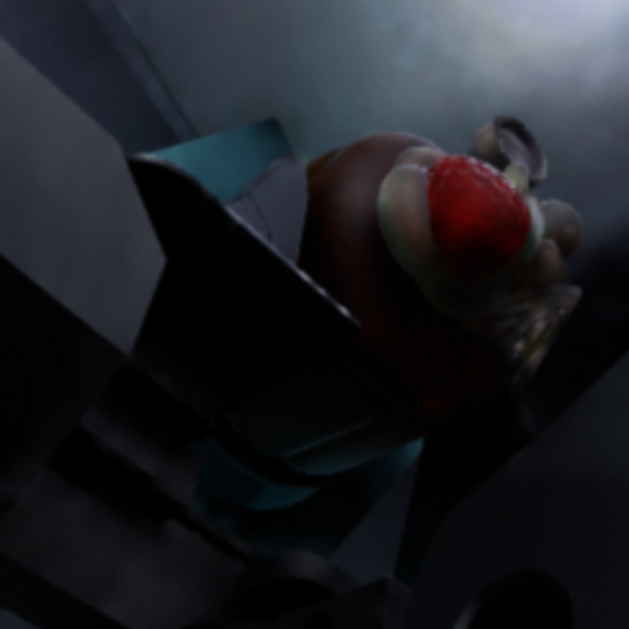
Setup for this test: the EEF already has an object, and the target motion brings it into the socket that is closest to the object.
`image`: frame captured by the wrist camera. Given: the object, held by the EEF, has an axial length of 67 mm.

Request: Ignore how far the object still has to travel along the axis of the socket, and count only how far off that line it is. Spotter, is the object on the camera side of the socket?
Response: No
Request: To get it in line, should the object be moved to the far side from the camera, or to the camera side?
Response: To the camera side, 7 mm.
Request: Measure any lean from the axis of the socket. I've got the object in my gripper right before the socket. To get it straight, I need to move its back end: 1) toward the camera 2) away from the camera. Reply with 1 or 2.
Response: 2
